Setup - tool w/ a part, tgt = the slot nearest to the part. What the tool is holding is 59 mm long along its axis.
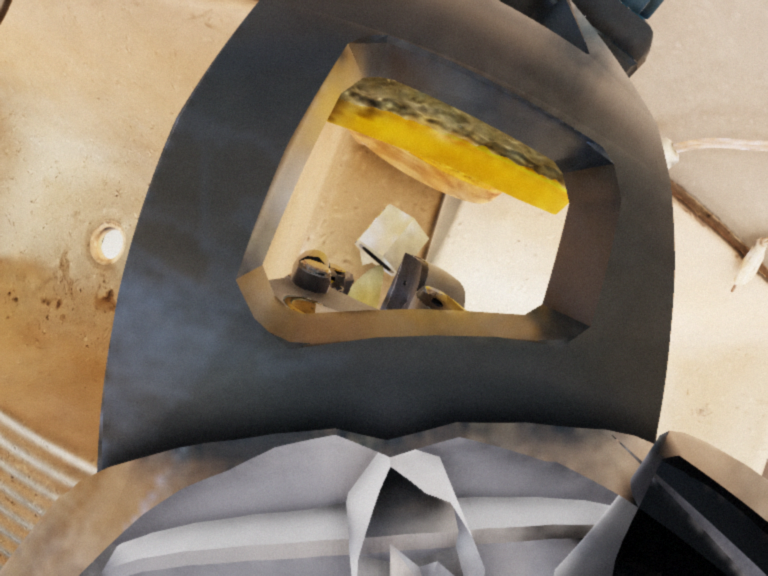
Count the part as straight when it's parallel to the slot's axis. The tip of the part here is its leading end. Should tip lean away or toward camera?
toward
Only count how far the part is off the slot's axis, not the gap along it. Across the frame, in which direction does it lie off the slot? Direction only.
right
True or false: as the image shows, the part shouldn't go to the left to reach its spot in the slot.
False
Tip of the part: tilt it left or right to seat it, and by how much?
Right by 9°
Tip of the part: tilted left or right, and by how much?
Left by 9°
